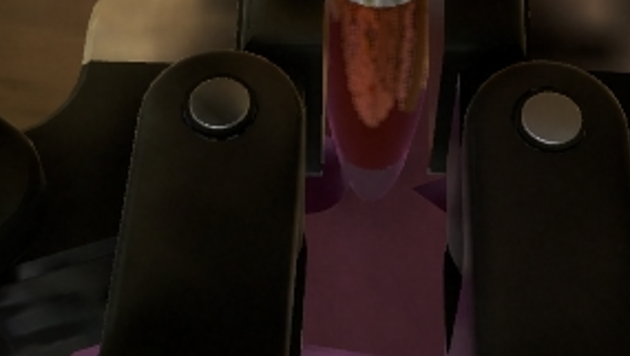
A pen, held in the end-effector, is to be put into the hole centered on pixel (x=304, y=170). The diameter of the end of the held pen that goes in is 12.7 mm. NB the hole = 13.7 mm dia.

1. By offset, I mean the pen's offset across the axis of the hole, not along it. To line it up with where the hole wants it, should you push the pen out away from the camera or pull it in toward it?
Push out
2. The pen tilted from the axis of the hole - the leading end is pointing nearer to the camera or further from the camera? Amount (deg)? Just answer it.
Further, 1.5°
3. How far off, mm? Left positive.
-10 mm
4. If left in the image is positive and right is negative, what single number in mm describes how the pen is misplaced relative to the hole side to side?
-10 mm
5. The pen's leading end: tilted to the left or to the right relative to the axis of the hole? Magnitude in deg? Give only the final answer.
Right, 6.3°
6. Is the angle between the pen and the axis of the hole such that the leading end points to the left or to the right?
Right
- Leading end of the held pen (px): (370, 190)
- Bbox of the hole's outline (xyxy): [257, 129, 351, 213]
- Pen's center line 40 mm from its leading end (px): (377, 30)
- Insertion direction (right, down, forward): [-0.12, 0.62, 0.78]
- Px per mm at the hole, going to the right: 6.9
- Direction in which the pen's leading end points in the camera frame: [-0.01, 0.62, 0.78]
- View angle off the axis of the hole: 28.5°
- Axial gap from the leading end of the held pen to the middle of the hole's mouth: 5 mm
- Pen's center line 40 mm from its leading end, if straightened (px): (416, 31)
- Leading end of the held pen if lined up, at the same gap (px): (308, 154)
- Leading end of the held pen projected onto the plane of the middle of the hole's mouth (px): (365, 206)
